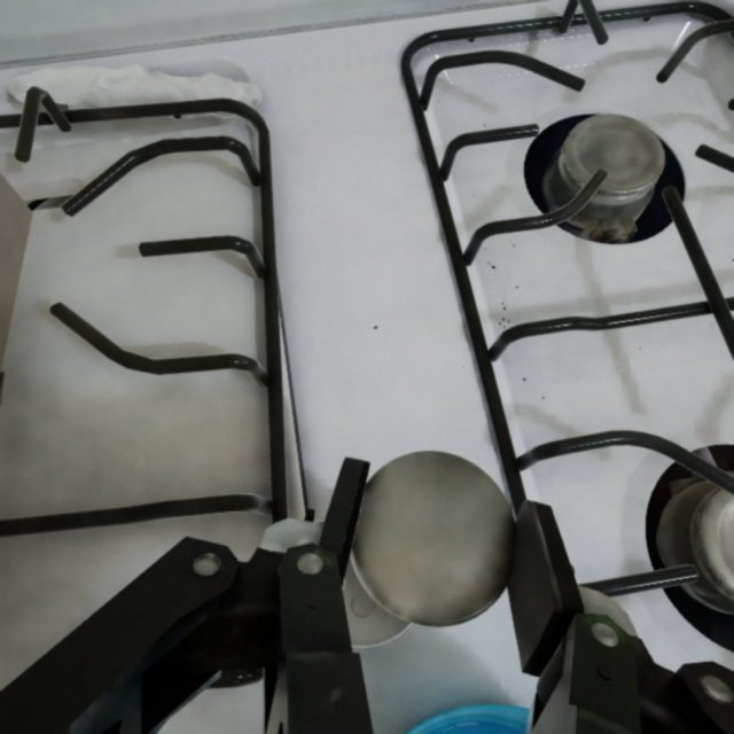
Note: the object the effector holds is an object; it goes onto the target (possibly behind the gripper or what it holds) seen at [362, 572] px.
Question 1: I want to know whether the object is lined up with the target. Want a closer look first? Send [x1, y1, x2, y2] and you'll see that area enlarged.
[200, 344, 590, 734]
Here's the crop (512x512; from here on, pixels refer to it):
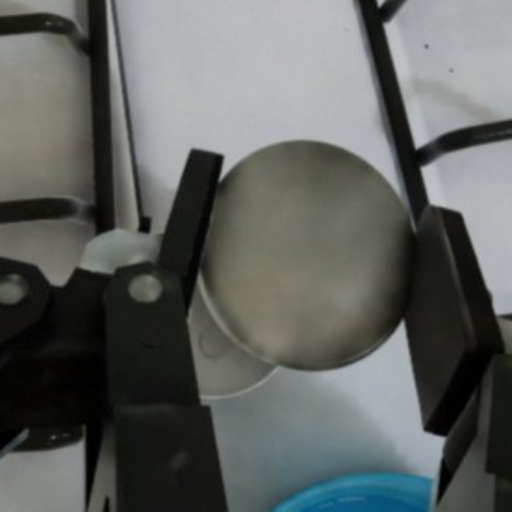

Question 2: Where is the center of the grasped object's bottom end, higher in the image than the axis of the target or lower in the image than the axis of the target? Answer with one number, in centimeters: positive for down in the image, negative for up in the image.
-0.92

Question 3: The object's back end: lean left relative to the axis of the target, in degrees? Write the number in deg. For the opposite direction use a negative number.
-5

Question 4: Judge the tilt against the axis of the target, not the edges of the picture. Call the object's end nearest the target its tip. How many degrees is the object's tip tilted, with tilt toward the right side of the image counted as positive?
-5°

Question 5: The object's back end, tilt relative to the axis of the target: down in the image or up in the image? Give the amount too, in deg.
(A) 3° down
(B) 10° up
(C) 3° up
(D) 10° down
C

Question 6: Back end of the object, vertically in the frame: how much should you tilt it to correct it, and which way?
3°, down

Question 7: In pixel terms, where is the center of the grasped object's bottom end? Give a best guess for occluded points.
(297, 255)

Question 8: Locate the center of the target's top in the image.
(213, 299)

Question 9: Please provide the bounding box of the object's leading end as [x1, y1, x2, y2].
[194, 153, 396, 368]

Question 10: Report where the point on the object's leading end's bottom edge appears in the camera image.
(302, 368)

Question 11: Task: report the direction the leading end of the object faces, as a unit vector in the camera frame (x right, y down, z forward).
[-0.09, 0.40, 0.91]

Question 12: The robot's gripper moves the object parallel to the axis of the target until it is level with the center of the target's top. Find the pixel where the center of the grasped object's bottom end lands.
(294, 256)
